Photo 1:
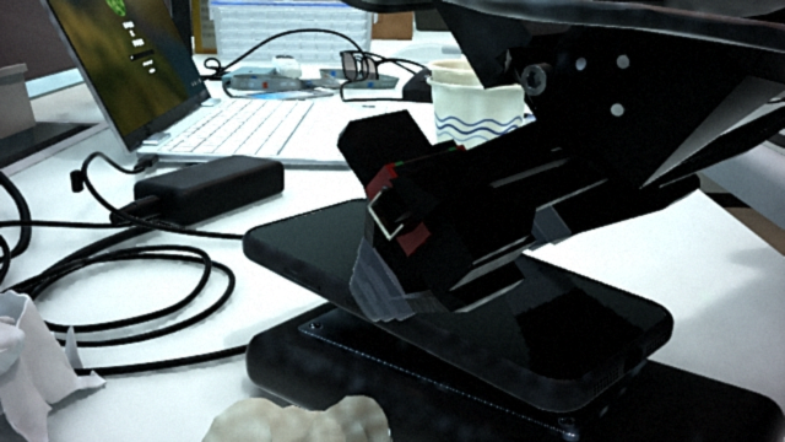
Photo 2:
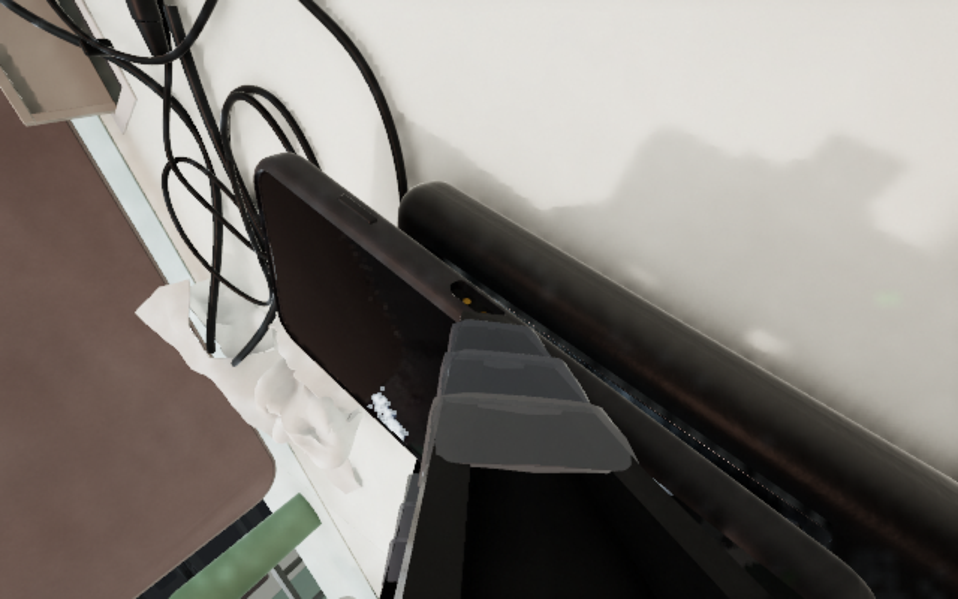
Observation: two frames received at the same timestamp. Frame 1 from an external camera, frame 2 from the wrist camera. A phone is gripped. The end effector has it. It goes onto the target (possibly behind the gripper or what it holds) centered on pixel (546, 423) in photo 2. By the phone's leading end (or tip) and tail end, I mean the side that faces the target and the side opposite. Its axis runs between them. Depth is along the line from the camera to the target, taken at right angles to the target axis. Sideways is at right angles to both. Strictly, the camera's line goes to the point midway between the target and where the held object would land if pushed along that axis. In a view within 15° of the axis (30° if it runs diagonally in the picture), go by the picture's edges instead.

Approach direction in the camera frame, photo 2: [0.63, -0.44, 0.63]
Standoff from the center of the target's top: 13.2 mm
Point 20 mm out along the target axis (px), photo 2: (507, 470)
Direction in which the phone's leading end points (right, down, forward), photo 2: [0.59, -0.48, 0.64]

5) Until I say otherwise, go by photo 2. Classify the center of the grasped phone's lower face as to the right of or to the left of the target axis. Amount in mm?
Left, 19.7 mm
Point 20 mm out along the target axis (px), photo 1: (468, 295)
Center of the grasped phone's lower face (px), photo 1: (437, 293)
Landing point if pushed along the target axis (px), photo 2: (504, 372)

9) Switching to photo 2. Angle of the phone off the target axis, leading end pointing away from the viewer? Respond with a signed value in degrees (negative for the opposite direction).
0

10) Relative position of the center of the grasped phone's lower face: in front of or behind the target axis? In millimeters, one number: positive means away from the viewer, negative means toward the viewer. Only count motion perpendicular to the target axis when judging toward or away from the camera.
-3.7

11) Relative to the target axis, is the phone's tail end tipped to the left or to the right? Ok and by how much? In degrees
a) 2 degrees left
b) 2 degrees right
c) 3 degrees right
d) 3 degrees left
c

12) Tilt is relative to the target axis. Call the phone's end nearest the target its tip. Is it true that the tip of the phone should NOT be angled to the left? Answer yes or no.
yes
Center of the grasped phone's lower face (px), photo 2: (477, 397)

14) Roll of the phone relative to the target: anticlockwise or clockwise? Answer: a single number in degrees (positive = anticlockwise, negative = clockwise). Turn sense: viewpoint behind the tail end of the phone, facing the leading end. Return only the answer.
-6

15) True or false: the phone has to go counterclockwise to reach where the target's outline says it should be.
True.
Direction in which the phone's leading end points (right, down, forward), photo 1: [-0.05, 0.93, 0.35]
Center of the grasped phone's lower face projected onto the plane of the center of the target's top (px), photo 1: (436, 323)
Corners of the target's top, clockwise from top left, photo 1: (292, 328), (392, 280), (651, 359), (576, 438)
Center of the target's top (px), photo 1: (465, 343)
